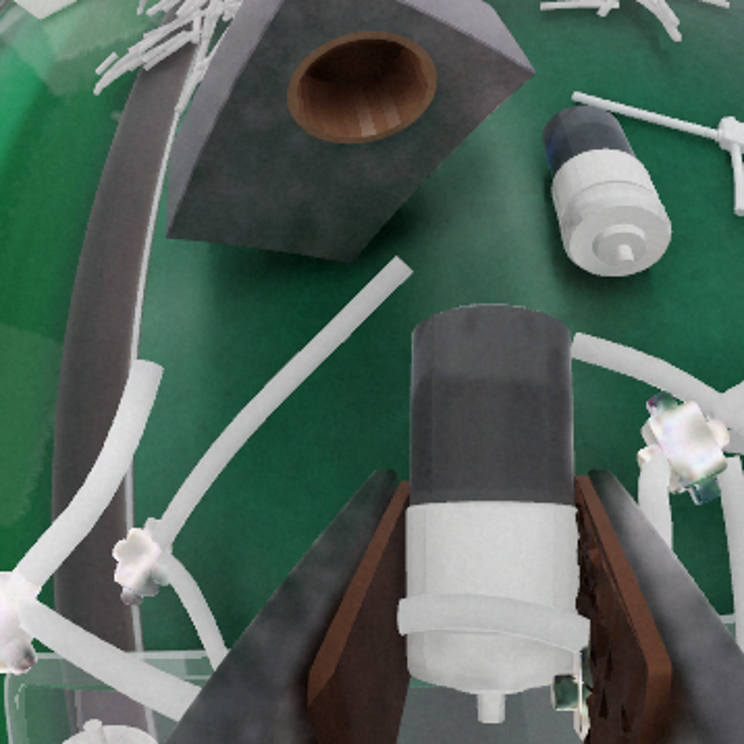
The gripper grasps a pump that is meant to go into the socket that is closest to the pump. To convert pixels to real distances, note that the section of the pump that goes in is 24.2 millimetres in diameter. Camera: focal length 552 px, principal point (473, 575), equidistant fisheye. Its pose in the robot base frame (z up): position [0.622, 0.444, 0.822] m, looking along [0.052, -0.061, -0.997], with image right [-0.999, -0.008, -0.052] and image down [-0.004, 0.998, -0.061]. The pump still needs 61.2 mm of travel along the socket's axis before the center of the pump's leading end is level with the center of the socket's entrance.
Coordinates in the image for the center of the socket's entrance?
(362, 90)
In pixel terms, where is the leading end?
(491, 324)
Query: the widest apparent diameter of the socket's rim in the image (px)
133
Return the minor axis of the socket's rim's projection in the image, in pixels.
95
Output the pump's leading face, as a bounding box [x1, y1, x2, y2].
[420, 294, 562, 348]
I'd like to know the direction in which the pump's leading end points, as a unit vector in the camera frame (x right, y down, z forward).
[0.00, -1.00, -0.05]
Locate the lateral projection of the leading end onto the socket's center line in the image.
(425, 320)
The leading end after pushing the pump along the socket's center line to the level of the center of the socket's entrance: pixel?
(414, 101)
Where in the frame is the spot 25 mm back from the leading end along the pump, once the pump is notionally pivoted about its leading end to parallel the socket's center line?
(535, 473)
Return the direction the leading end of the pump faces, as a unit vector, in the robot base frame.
[0.00, -0.99, 0.11]
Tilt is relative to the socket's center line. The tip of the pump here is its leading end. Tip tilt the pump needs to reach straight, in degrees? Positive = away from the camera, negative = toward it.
+6°
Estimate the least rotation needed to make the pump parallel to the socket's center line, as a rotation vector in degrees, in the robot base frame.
[6, 2, 15]
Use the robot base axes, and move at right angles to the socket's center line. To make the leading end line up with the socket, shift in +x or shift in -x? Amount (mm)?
9.3 mm +x
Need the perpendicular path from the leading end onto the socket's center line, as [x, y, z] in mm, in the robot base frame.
[9.3, 2.4, 6.3]
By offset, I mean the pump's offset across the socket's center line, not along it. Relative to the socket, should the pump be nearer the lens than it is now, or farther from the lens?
Nearer
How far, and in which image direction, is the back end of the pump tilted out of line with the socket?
15° to the left
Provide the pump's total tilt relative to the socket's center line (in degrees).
16
